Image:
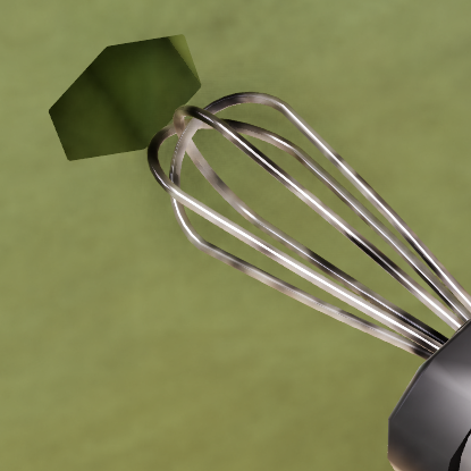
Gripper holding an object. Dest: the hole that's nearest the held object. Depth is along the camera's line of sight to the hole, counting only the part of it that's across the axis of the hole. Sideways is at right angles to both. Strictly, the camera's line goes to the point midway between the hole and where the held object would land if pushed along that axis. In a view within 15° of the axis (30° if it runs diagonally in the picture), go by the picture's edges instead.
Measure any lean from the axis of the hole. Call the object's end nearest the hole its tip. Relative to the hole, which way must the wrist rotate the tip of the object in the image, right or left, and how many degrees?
Right, 15 degrees

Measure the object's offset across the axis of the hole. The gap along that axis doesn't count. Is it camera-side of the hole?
No.

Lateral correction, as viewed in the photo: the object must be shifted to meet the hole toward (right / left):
Left
